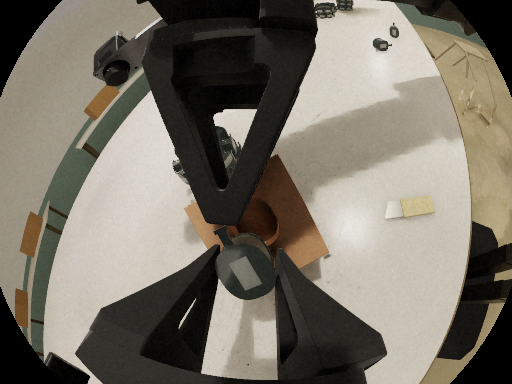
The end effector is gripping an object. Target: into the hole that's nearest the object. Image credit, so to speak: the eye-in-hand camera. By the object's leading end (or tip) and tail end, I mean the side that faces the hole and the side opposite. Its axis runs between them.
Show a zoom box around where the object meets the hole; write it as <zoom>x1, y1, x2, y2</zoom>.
<zoom>180, 110, 370, 300</zoom>
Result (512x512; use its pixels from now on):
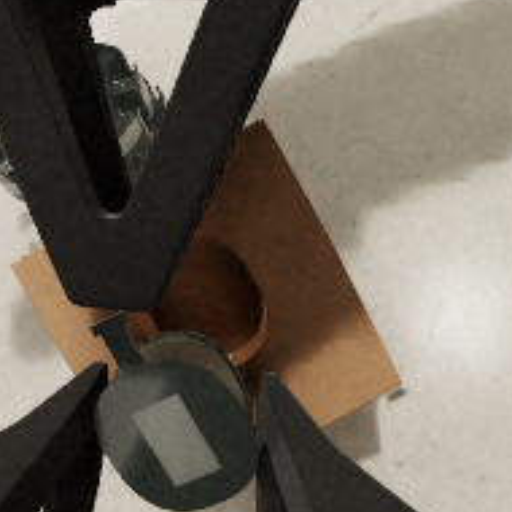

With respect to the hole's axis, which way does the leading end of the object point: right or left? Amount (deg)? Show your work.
Leading end at (183, 400)
20 mm back along its center line: (176, 441)
If it were straight, that would be at (175, 441)
The difference has a component of 1.7 px right
At about 5.28 px/mm, that's 1.7 / 5.28 = 0.3 mm
Its tail end leans asin(0.3 / 20) = 1° that way, so its leading end points left
So: 1 degree left

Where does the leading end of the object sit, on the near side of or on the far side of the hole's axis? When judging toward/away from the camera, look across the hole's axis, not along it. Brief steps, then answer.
Leading end at (183, 400), hole at (199, 308)
Gap along the axis ≈ 9.9 mm
Pushed straight in, it lands at (187, 384)
Its miss has a component of 76.8 px to the far side
Scale that way ≈ 3.93 px/mm
Offset = 76.8 / 3.93 = 19.5 mm
So: far side
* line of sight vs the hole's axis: 14 degrees
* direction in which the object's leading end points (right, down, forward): [0.03, -0.06, 1.00]
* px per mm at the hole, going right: 4.2
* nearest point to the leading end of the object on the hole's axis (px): (196, 319)
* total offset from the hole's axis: 19.6 mm
